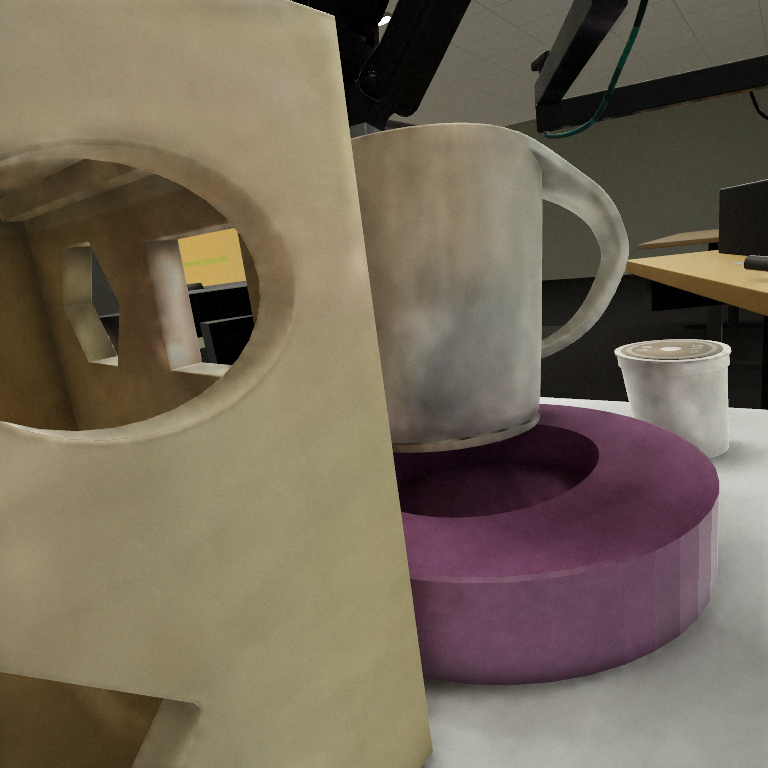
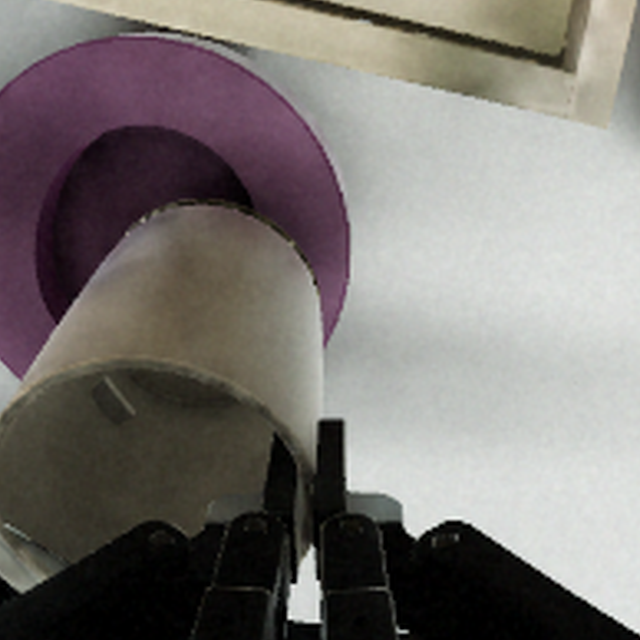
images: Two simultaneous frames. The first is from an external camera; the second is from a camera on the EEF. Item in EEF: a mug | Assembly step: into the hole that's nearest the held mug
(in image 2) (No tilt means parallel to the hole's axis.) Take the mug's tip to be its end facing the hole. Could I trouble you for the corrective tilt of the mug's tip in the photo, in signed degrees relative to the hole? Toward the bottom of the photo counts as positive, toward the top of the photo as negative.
+5°
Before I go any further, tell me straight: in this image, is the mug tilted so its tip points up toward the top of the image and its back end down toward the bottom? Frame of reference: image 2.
Yes
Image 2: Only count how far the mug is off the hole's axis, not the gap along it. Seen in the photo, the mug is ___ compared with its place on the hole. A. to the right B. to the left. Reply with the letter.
A
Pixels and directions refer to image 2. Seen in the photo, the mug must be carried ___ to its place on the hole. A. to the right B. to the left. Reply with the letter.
B
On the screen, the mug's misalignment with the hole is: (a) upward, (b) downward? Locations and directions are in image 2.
(b) downward
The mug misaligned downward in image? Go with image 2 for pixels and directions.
Yes
